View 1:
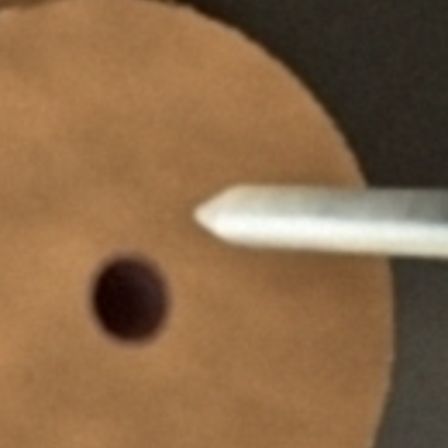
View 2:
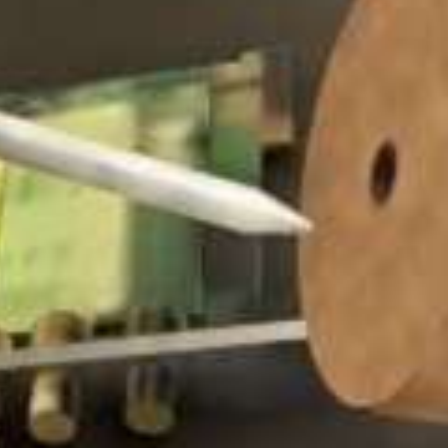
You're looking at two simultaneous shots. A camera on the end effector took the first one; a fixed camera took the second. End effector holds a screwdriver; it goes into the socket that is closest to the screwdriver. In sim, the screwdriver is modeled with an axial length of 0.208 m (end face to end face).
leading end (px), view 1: [200, 214]
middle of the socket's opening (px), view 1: [129, 299]
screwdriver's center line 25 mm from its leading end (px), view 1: [387, 222]
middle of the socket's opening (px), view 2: [383, 173]
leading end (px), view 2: [311, 228]
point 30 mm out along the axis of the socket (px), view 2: [65, 126]
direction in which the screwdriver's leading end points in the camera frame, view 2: [0.95, 0.28, 0.11]
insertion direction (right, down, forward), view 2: [0.98, 0.14, 0.14]
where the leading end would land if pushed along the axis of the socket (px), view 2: [369, 236]
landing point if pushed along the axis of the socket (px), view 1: [161, 224]

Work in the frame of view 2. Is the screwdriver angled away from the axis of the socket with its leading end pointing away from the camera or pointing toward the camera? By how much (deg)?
toward, 1.2°

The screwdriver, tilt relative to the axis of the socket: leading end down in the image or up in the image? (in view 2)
down

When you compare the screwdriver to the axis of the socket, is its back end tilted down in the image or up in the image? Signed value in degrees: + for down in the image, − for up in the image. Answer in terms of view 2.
-8.0

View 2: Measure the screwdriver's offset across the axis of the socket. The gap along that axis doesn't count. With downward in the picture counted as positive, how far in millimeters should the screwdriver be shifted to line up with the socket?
-5.9 mm

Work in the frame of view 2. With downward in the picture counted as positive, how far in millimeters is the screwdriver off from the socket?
+5.9 mm

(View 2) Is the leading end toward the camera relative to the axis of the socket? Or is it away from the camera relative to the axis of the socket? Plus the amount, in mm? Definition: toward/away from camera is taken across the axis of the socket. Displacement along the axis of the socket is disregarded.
away, 1.1 mm

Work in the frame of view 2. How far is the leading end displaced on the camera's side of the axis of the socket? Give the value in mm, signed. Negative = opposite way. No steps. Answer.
-1.1
